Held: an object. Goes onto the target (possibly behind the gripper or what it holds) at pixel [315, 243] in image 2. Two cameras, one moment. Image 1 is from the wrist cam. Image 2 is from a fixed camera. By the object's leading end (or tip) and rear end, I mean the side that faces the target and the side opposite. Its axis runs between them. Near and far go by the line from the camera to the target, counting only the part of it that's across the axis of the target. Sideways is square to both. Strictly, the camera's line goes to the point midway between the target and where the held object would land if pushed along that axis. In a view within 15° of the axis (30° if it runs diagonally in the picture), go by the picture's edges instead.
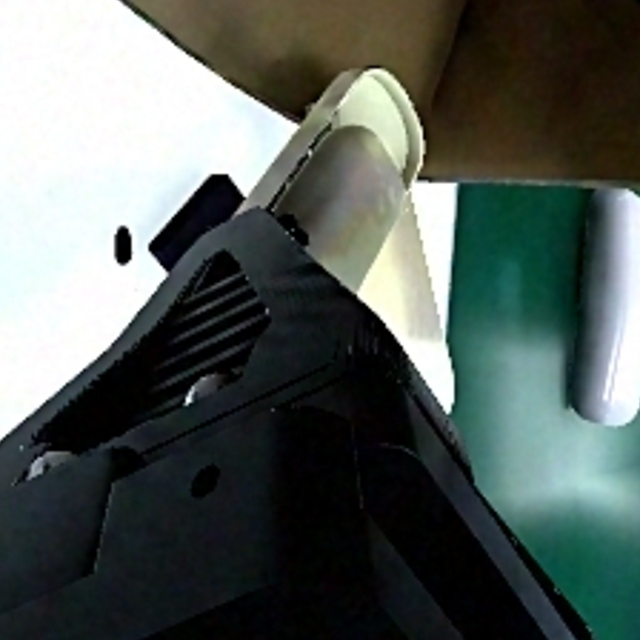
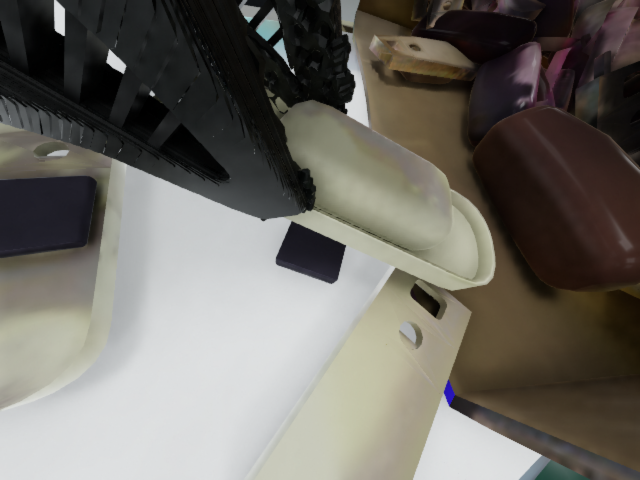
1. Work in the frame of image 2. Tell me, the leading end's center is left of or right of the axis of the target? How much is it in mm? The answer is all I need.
left, 2.8 mm
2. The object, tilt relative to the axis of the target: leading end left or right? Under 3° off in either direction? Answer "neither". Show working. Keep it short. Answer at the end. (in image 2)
Leading end at (332, 187)
10 mm back along its center line: (346, 164)
If it were straight, that would be at (342, 162)
The difference has a component of 4.2 px right
At about 3.85 px/mm, that's 4.2 / 3.85 = 1.1 mm
Its rear end leans asin(1.1 / 10) = 6° that way, so its leading end points left
Answer: left
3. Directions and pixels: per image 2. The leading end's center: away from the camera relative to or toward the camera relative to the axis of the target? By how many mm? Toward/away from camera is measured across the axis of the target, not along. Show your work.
Image 2: leading end at (332, 187), target at (315, 243)
Image 1: leading end at (285, 252), target at (223, 245)
Let g be the gap along the axis, d the offset away from image 2's camera, and s the offset to the right in image 2
s ≈ -2.8 mm
In image 2 it looks 17.4 mm out along the axis: 0.46 g + 0.89 d + 0.03 s = 17.4
In image 1 it looks 13.8 mm out along the axis: 0.6 g - 0.61 d + 0.52 s = 13.8
Solving: g = 29.8 mm, d = 4.3 mm
Answer: away, 4.3 mm
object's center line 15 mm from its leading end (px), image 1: (336, 253)
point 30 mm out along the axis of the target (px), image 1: (301, 257)
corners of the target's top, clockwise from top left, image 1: (228, 171), (279, 240), (217, 322), (158, 250)
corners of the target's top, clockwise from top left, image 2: (295, 209), (351, 230), (338, 281), (274, 259)
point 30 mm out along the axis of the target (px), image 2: (336, 201)
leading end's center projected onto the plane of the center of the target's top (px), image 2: (313, 232)
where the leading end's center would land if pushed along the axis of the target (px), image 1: (207, 240)
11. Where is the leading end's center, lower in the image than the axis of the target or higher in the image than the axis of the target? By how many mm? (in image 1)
higher, 0.6 mm
